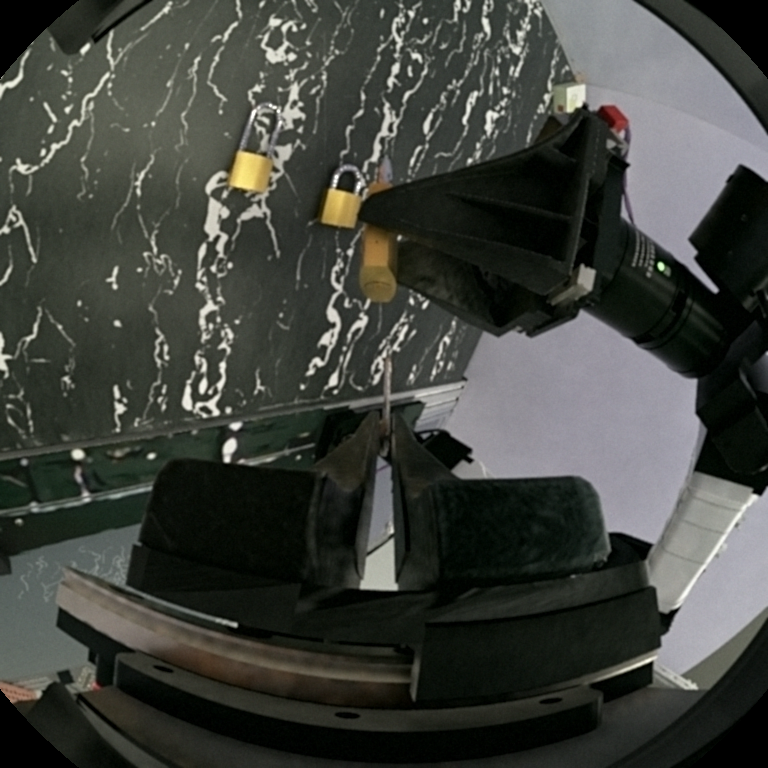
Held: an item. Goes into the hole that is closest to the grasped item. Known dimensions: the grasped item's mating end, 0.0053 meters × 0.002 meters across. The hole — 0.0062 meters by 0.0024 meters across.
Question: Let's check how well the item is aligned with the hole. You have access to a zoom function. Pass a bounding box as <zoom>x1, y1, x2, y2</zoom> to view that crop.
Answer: <zoom>290, 230, 520, 460</zoom>
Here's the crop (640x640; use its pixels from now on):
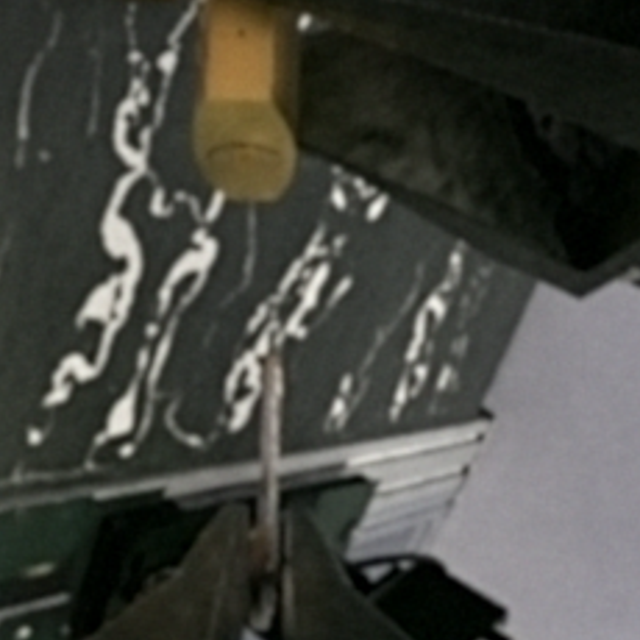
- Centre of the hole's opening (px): [244, 158]
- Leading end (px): [273, 355]
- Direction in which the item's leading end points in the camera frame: [0.04, -1.00, -0.08]
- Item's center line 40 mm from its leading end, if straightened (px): [260, 622]
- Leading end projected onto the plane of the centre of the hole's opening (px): [283, 156]

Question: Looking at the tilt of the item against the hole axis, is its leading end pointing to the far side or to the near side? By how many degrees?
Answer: Near side, 7.1°

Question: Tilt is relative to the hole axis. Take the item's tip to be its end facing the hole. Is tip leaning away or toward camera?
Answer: toward

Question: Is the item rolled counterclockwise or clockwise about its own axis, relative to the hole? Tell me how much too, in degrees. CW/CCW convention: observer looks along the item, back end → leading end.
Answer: Unclear from this view: somewhere between 10.0° clockwise and 27.0° counterclockwise. A closer look or another angle would help.

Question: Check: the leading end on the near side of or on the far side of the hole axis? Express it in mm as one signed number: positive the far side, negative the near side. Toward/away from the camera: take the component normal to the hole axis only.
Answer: -2.2

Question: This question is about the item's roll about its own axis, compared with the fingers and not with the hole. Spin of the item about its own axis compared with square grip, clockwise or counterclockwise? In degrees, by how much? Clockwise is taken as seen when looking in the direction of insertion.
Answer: Unclear from this view: probably between 3.0° counterclockwise and 41.0° counterclockwise. A closer look or another angle would help.
